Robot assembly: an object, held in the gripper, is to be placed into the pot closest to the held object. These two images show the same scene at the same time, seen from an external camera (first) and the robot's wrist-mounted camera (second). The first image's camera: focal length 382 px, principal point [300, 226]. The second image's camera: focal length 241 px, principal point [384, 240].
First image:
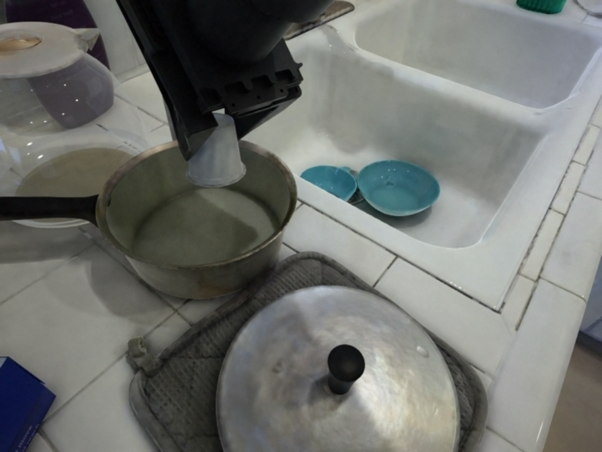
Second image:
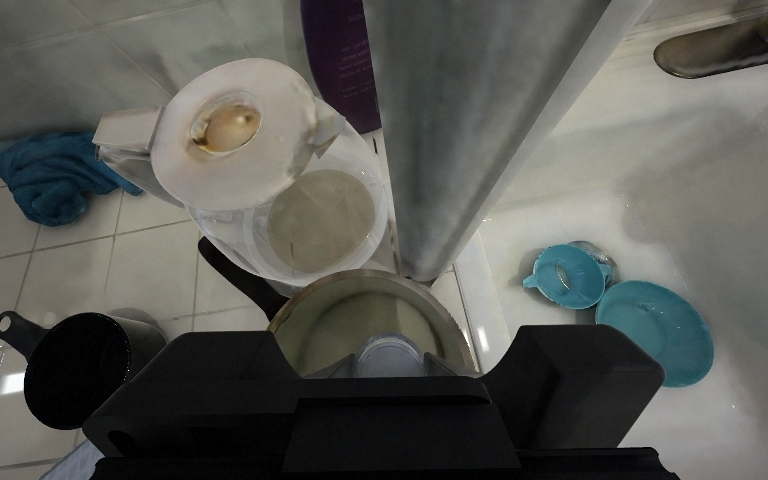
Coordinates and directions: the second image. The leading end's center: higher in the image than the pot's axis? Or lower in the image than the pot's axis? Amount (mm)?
8.7 mm higher

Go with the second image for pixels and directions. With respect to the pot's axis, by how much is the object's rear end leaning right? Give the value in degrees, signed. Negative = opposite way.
+5

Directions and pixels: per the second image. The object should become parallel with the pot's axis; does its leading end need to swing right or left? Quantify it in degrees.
5° right

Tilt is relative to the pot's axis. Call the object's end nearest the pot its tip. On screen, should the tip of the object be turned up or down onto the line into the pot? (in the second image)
up

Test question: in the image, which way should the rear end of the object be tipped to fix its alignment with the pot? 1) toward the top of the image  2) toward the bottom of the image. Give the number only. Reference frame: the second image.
2
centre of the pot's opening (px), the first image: [200, 191]
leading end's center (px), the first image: [216, 171]
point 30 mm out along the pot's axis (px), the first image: [194, 163]
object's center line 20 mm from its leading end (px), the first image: [213, 150]
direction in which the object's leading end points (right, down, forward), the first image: [-0.02, 0.78, 0.62]
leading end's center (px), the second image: [389, 372]
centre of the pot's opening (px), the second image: [358, 383]
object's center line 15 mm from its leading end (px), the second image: [389, 374]
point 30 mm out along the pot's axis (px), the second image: [348, 398]
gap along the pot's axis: 5.0 mm
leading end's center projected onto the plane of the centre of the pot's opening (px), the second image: [390, 370]
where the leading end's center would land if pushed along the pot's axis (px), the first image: [217, 175]

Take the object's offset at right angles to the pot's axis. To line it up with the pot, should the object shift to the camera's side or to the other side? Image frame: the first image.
the camera's side

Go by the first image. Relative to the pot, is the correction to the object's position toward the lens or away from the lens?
Toward the lens
